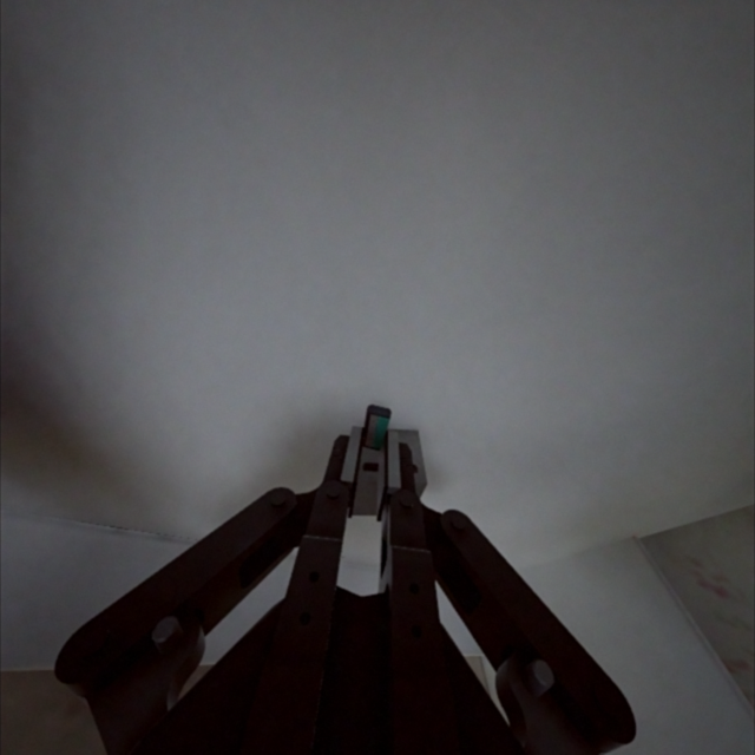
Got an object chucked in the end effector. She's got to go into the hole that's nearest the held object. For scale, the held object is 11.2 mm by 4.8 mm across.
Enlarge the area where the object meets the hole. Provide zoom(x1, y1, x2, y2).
zoom(310, 360, 440, 490)
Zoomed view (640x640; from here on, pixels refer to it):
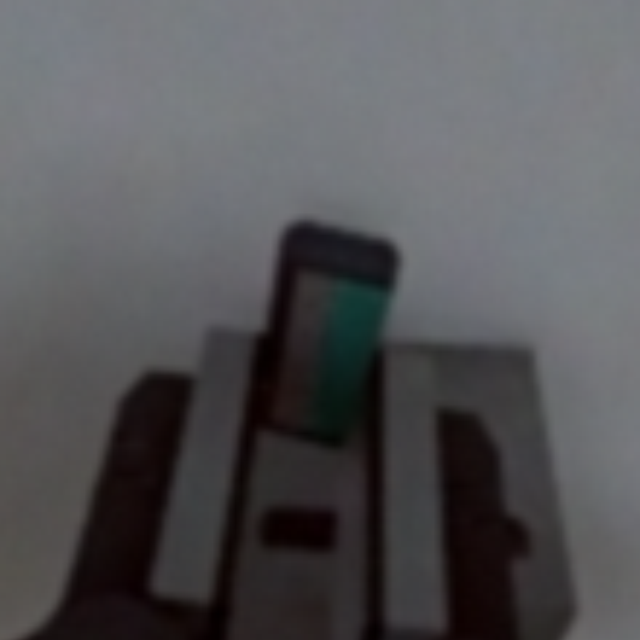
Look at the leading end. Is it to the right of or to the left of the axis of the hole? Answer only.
Left
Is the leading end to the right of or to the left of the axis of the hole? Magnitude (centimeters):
0.30 cm left
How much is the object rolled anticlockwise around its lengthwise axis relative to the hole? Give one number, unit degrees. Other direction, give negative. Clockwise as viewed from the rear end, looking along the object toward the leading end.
-13
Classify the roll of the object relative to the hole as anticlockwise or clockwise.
Clockwise
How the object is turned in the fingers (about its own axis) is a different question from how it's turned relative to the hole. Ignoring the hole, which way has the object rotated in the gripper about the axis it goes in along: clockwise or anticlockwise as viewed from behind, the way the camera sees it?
clockwise
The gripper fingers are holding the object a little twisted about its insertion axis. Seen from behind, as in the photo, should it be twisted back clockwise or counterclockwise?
Counterclockwise
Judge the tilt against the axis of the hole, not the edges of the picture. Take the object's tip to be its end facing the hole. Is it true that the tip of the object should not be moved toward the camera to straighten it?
No
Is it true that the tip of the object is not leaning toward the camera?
Yes
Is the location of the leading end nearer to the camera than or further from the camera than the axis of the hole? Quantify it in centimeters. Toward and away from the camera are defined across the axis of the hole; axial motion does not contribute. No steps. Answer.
0.05 cm further
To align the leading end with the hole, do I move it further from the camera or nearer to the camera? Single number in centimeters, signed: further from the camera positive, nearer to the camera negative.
-0.05
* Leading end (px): (301, 420)
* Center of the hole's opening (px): (306, 529)
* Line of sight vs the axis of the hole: 31°
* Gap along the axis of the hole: 2.12 cm
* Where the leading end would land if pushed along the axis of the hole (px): (283, 520)
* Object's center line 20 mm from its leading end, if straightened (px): (322, 308)
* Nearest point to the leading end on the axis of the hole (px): (327, 429)
